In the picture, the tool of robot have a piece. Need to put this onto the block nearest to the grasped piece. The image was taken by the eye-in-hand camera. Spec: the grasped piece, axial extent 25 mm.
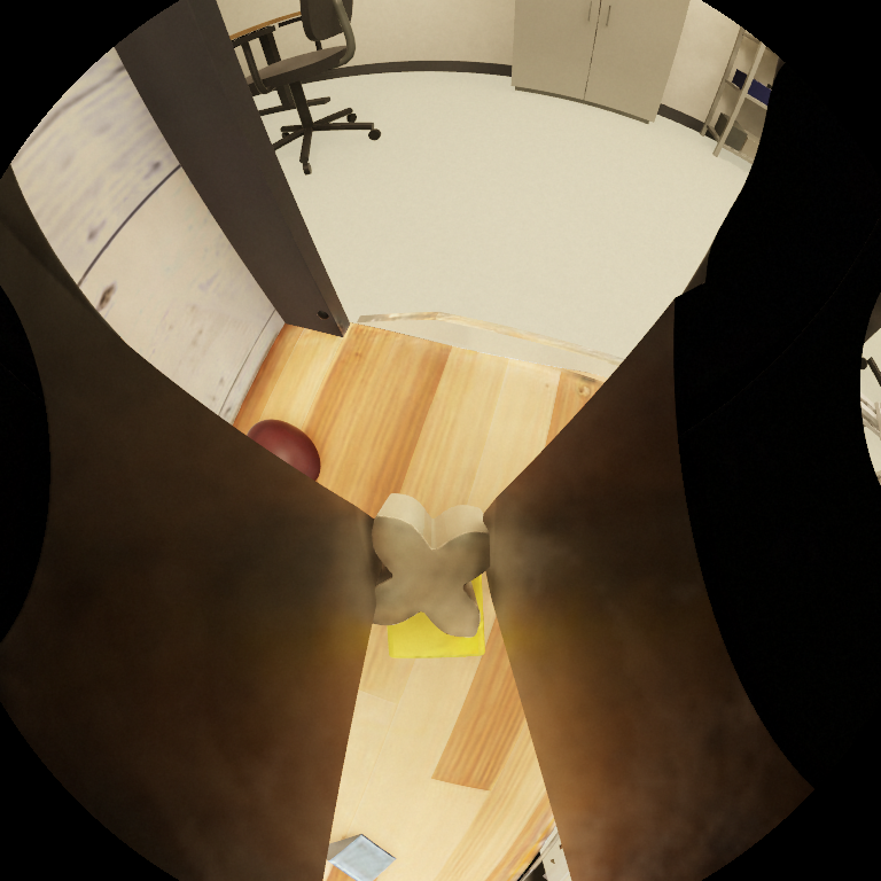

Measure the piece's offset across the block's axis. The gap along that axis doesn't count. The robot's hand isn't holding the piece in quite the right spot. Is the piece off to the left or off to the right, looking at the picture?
It's off to the left.

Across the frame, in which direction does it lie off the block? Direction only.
left

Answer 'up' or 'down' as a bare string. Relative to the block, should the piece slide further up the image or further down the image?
down

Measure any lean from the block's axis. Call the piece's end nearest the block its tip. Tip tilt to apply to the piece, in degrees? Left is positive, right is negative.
-4°

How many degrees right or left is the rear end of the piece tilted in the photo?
4° right.

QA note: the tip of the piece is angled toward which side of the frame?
Left

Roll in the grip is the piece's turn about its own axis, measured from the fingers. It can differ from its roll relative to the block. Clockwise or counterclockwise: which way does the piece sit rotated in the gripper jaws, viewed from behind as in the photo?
Clockwise

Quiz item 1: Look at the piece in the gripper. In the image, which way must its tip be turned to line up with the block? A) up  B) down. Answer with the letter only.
B

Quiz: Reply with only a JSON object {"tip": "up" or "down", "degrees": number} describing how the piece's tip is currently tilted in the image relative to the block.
{"tip": "up", "degrees": 19}

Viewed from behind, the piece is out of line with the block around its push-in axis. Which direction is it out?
Clockwise

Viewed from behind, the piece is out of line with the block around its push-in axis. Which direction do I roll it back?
Counterclockwise
